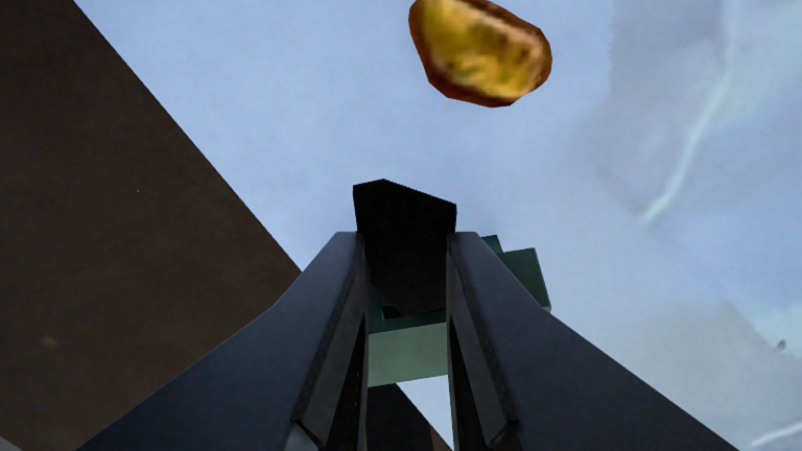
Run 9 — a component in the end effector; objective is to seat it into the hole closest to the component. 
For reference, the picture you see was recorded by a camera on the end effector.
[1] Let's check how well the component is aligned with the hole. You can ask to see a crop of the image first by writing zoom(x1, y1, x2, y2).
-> zoom(280, 140, 530, 390)
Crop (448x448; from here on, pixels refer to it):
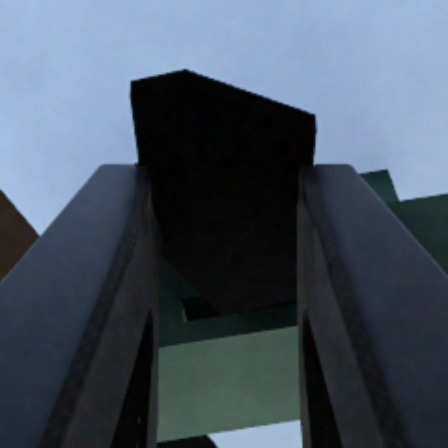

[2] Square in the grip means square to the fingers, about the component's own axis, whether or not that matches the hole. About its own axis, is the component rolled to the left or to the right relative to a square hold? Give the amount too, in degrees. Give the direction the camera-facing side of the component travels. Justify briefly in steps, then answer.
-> Across its leading end, its midline runs from (217, 309) to (276, 304)
Square in the fingers, that would run from (217, 309) to (276, 305)
So it's rolled about 0°
=> 0 degrees

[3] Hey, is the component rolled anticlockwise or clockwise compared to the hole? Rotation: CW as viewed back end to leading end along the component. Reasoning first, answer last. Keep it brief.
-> Across its leading end, its midline runs from (217, 309) to (276, 304)
Matched to the hole, that would run from (218, 312) to (276, 301)
So it's rolled about 7° clockwise
=> clockwise

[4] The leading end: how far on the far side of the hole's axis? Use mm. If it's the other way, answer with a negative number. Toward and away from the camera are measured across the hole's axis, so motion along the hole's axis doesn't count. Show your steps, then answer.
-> Leading end at (247, 307), hole at (258, 298)
Gap along the axis ≈ 3.0 mm
Pushed straight in, it lands at (248, 318)
Its miss has a component of 19.0 px nearer to the camera
Scale that way ≈ 8.08 px/mm
Offset = 19.0 / 8.08 = 2.4 mm
=> -2.4

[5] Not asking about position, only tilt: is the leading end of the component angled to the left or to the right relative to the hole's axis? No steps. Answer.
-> right

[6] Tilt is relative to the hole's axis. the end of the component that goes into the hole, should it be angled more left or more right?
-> left

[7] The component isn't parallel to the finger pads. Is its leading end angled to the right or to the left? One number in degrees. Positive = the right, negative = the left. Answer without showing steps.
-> 8

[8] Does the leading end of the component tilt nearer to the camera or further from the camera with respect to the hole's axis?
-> nearer

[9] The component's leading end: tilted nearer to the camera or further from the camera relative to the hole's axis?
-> nearer

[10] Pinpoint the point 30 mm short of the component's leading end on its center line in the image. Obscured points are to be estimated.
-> (202, 131)

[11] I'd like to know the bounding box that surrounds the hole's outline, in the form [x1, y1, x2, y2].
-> [181, 275, 335, 321]

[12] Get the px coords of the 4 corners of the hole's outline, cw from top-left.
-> (181, 298), (331, 275), (335, 298), (184, 321)

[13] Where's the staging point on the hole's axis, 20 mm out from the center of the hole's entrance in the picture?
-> (249, 212)

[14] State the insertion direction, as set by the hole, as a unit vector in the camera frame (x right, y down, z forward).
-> [0.07, 0.53, 0.84]

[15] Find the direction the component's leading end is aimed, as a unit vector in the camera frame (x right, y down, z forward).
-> [0.15, 0.63, 0.76]

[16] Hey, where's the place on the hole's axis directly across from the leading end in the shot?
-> (256, 286)
